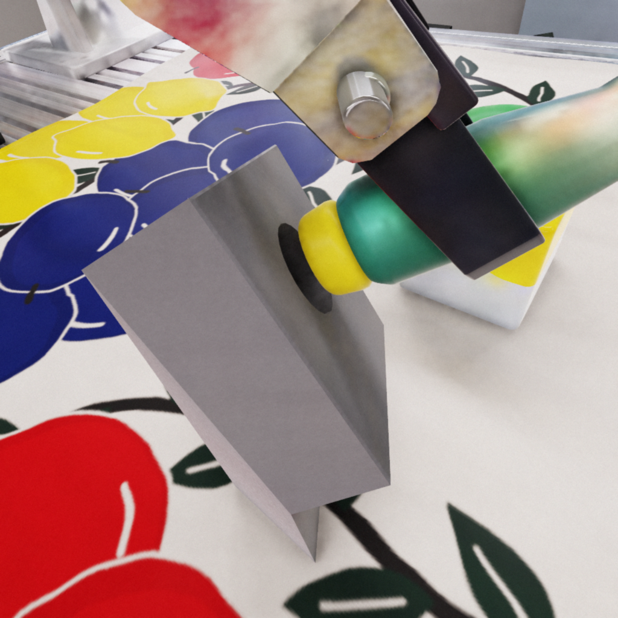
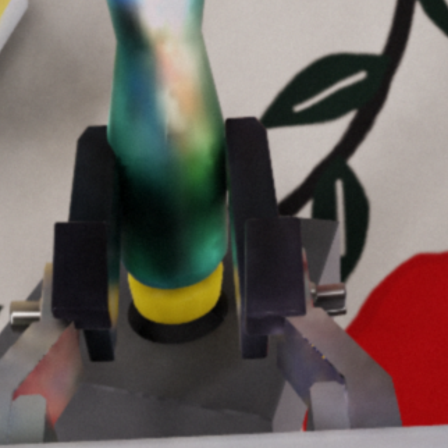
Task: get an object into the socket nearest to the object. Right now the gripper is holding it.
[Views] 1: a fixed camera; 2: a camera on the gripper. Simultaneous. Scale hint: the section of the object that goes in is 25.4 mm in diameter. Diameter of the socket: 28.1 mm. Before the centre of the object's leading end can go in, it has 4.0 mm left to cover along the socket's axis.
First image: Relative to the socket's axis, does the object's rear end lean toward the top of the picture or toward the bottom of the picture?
Down
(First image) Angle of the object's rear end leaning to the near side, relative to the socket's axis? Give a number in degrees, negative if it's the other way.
-1
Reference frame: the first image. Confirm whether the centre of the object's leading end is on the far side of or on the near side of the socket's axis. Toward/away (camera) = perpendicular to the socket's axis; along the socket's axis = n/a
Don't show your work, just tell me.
Near side
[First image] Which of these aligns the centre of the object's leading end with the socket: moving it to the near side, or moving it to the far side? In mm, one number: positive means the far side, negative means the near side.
1
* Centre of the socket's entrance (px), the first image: (307, 268)
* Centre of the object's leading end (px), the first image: (315, 258)
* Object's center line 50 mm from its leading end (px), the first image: (501, 172)
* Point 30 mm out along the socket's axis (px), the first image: (405, 216)
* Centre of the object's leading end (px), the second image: (177, 301)
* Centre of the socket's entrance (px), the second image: (178, 308)
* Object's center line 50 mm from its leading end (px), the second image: (155, 129)
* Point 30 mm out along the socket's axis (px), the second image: (164, 216)
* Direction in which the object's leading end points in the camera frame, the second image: [0.11, 0.86, 0.49]
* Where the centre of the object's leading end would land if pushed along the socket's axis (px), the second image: (179, 312)
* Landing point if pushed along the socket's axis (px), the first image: (303, 265)
